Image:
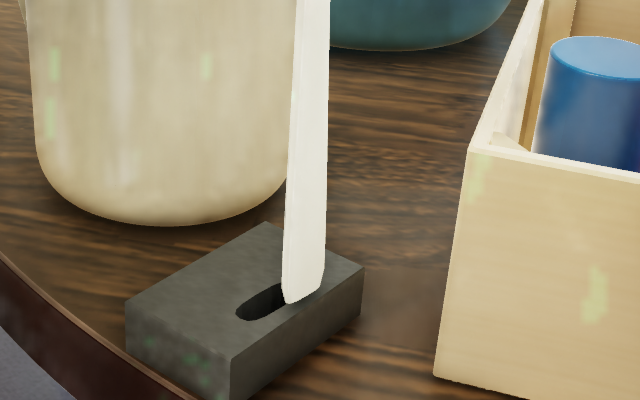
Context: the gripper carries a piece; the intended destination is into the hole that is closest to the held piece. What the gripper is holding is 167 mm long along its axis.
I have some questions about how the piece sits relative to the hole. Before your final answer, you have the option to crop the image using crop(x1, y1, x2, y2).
crop(180, 100, 450, 370)
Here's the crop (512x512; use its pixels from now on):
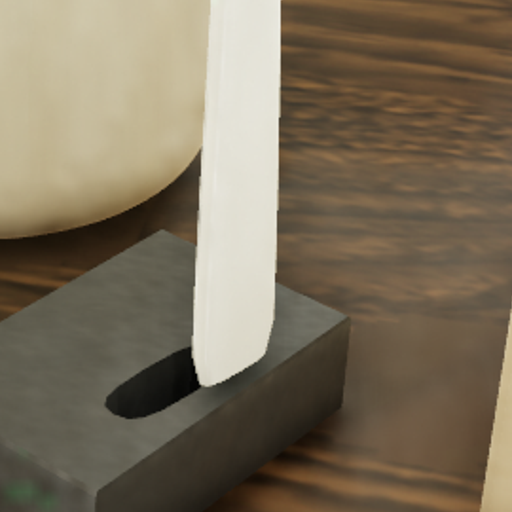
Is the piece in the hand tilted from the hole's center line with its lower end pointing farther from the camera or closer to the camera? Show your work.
If it were straight, the piece would be seen about 55° from end-on
It's seen about 61° from end-on
Its back end leans 61 - 55 = 6° farther from the camera, so its lower end points closer to the camera
Answer: Closer
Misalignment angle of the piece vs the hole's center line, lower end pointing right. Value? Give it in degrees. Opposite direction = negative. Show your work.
Lower end at [232, 367]
30 mm back along its center line: [240, 145]
If it were straight, that would be at [248, 156]
The difference has a component of 7.8 px left
At about 8.5 px/mm, that's 7.8 / 8.5 = 0.9 mm
Its back end leans asin(0.9 / 30) = 2° that way, so its lower end points right
Answer: 2
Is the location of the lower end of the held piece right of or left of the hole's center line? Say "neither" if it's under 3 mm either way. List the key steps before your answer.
Lower end at [232, 367], hole at [169, 380]
Gap along the axis ≈ 1.8 mm
Pushed straight in, it lands at [231, 379]
Its miss has a component of 62.4 px right
Scale that way ≈ 8.03 px/mm
Offset = 62.4 / 8.03 = 7.8 mm
Answer: Right
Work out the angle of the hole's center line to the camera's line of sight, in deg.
55°
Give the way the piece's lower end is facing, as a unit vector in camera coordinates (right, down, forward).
[-0.04, 0.91, 0.41]
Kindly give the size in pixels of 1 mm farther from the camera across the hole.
4.7
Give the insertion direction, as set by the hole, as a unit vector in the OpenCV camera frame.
[-0.07, 0.87, 0.49]
